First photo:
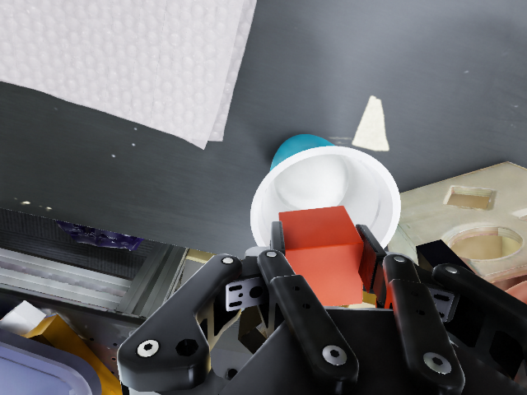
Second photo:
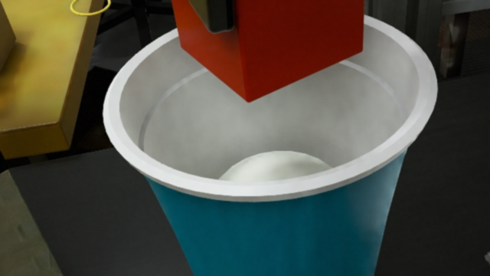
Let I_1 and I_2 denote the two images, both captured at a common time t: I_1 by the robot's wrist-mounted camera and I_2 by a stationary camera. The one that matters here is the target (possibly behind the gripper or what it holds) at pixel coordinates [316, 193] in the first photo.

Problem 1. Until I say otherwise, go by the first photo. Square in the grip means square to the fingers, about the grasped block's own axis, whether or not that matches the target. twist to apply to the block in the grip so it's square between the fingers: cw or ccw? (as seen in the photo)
cw
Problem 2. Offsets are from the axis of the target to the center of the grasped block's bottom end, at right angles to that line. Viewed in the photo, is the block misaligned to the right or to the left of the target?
Left
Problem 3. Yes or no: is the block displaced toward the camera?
No
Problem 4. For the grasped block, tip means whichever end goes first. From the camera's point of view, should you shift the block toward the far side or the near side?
The near side
